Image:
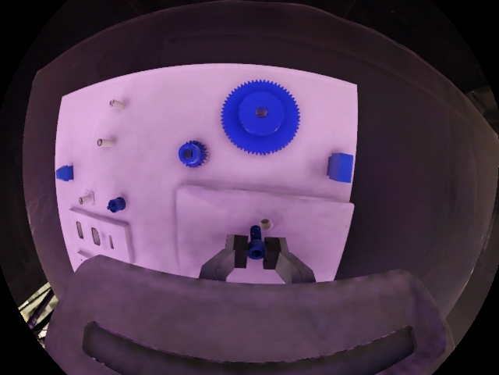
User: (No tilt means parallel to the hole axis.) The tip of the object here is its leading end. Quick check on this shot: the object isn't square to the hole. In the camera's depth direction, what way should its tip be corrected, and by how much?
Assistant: Away from the camera, 16°
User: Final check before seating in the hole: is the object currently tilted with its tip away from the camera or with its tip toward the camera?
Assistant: It is tilted with its tip 16° toward the camera.
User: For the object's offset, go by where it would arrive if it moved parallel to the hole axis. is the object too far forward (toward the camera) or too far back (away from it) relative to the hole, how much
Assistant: too far back, 2.6 mm
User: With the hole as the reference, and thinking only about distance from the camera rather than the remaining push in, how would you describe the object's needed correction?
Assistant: Closer to the camera
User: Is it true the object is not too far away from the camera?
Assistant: No
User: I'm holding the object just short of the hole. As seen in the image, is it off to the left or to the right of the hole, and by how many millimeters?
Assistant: To the left, 8.3 mm
